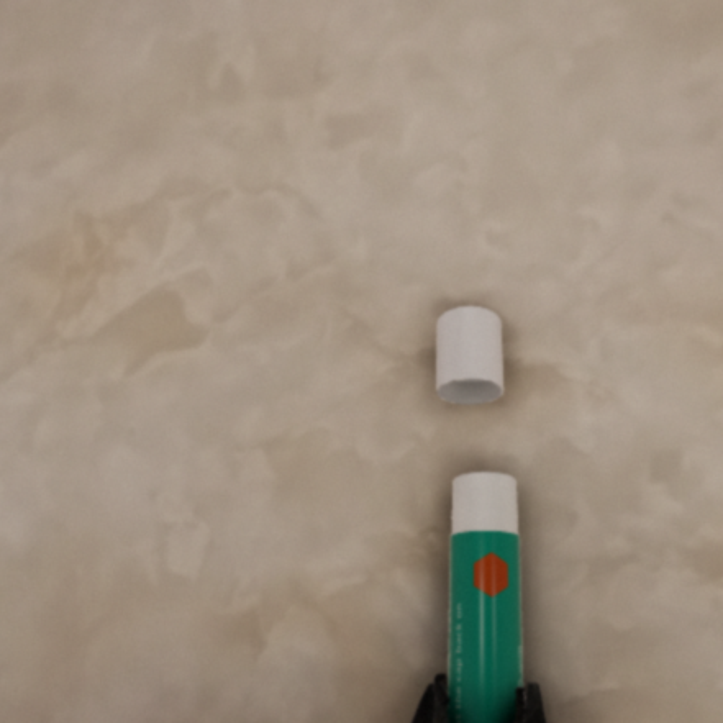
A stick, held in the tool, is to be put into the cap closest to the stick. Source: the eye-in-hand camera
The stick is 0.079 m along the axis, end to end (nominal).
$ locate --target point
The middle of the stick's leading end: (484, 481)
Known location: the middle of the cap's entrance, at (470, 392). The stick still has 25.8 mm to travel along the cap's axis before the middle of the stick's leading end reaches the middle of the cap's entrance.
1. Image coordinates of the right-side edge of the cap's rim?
(502, 391)

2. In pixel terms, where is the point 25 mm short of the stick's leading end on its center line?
(484, 570)

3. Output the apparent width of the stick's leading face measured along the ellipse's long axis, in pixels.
63 px

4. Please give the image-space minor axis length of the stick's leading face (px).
18 px

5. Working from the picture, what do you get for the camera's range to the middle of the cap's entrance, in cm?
14.9 cm

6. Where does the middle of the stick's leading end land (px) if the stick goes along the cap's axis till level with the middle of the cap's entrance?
(482, 394)

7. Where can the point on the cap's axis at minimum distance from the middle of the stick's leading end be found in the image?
(471, 479)

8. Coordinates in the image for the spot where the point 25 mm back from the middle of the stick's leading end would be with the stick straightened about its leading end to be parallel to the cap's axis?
(486, 570)

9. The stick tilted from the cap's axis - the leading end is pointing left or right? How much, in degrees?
Right, 1°

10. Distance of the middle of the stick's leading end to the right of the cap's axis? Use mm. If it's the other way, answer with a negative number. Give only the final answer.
3.7

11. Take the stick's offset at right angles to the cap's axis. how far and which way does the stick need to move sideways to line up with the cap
3.7 mm left

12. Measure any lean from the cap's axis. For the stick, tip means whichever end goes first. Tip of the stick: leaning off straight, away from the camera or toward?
Away
